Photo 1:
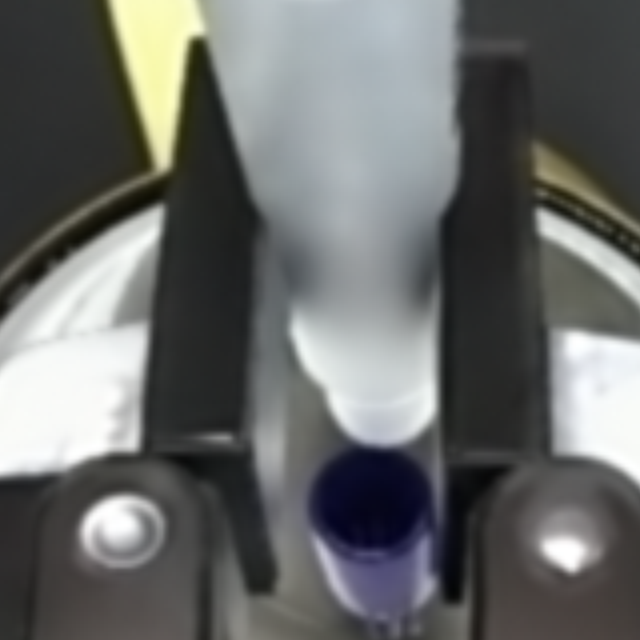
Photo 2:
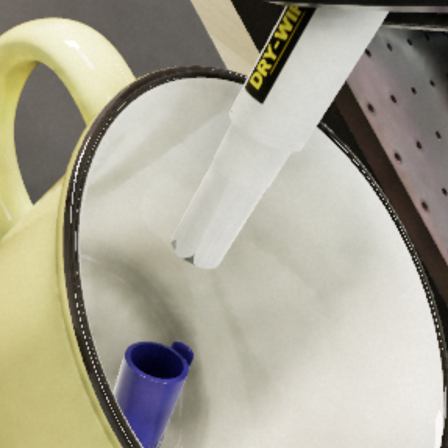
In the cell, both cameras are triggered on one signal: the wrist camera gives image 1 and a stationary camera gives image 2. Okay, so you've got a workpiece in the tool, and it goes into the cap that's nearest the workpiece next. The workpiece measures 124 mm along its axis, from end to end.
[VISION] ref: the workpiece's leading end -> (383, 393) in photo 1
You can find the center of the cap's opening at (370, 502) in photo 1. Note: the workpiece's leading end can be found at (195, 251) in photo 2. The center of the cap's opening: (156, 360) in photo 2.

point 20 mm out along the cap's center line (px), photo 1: (359, 442)
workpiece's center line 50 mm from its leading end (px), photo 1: (365, 263)
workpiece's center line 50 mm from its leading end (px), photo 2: (327, 23)
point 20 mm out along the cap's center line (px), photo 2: (180, 290)
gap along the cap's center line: 0.0285 m
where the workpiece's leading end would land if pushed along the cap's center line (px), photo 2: (160, 352)
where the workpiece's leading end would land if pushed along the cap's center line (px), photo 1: (396, 485)

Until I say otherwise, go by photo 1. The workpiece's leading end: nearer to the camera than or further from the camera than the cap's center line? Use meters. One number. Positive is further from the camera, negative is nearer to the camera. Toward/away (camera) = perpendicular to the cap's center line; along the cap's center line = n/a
0.0017

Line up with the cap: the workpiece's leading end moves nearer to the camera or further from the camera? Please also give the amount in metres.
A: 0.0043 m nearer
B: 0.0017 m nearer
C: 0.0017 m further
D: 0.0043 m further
B

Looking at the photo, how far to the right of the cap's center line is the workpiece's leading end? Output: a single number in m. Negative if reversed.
0.0036

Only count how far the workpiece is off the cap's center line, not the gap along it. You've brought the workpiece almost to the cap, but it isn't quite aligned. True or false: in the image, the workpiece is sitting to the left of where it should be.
False

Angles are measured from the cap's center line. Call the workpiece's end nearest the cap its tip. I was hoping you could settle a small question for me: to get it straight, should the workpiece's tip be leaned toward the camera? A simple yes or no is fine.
Yes

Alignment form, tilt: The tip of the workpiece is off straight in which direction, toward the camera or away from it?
The tip is off straight by 11.4° away from the camera.
